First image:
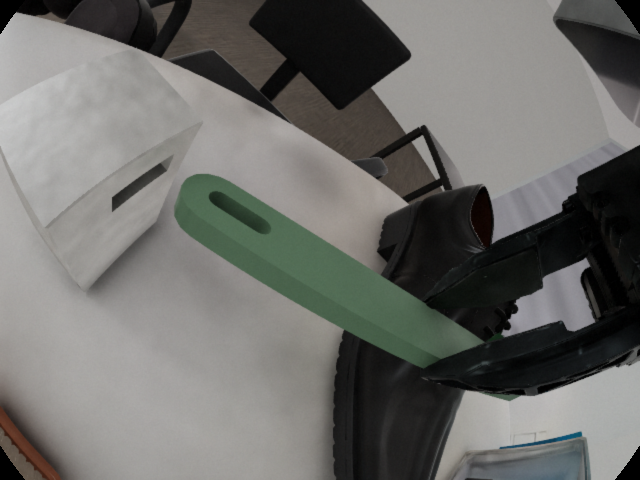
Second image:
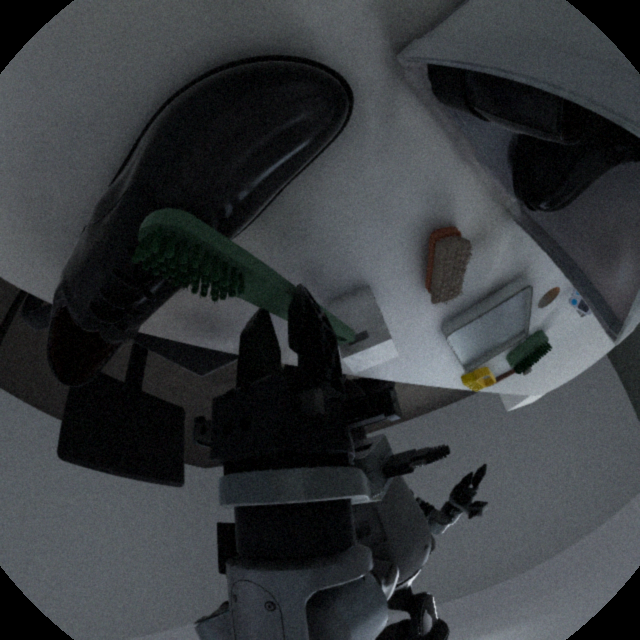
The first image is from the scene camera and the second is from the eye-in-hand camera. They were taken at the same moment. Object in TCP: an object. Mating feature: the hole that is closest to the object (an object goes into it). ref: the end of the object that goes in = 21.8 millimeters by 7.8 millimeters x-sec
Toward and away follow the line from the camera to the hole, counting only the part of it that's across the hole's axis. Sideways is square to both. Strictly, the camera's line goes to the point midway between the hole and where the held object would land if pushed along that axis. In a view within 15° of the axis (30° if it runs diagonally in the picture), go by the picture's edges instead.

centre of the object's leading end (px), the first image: (183, 188)
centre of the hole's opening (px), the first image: (142, 181)
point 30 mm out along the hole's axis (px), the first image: (212, 256)
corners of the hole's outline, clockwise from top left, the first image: (112, 196), (174, 153), (167, 170), (111, 213)
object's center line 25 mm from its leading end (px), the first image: (255, 234)
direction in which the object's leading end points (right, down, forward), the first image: [-0.81, -0.52, -0.26]
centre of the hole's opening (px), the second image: (356, 338)
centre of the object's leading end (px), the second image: (348, 339)
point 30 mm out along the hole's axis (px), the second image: (346, 322)
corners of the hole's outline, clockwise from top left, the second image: (344, 339), (366, 329), (369, 337), (346, 346)
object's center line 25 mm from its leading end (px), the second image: (336, 332)
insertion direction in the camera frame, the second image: [0.41, 0.51, 0.75]
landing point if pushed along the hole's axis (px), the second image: (351, 344)
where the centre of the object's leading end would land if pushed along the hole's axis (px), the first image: (160, 163)
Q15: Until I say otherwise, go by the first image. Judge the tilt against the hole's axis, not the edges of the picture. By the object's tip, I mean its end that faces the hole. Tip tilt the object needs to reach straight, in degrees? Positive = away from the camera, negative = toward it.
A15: -6°
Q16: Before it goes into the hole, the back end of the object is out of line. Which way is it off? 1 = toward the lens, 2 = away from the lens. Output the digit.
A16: 1
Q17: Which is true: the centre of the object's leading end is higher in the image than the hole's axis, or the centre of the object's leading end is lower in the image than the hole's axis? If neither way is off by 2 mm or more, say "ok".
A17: higher
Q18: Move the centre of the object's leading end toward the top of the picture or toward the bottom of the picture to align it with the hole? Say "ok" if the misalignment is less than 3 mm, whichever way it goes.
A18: down
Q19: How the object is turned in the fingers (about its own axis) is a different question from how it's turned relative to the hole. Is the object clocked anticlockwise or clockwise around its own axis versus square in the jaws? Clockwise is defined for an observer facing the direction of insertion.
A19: clockwise
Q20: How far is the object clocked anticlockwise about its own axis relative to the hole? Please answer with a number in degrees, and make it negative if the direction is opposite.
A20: -17
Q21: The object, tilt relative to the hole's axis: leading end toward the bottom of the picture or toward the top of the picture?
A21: down
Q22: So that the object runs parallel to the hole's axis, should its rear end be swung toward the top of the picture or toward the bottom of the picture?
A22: down
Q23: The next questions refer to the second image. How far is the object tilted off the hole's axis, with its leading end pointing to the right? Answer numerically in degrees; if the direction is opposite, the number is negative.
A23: 11
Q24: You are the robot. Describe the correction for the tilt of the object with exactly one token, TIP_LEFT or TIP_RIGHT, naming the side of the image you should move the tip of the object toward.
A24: TIP_LEFT
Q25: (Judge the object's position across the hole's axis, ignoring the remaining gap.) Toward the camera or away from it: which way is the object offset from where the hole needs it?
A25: Toward
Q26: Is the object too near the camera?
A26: Yes
